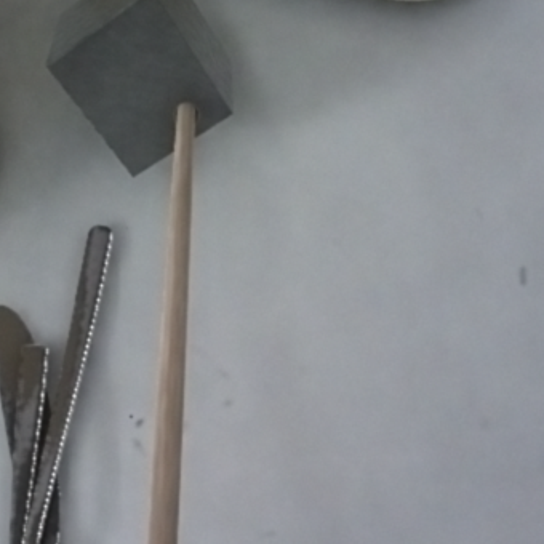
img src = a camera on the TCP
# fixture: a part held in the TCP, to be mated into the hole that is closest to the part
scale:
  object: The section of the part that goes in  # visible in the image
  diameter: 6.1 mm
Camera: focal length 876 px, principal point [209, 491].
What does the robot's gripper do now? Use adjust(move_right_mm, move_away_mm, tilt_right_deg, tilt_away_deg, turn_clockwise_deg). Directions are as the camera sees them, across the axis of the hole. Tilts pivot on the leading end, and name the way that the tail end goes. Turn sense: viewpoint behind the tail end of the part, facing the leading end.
adjust(0.2, 4.0, 1, -13, 0)
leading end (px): [186, 108]
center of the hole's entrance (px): [186, 115]
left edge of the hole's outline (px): [175, 114]
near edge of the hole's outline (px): [187, 103]
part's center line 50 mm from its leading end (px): [180, 223]
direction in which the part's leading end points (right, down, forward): [0.03, -0.88, 0.47]
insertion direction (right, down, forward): [0.00, -0.75, 0.66]
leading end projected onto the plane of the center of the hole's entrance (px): [186, 103]
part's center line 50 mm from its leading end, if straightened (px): [183, 190]
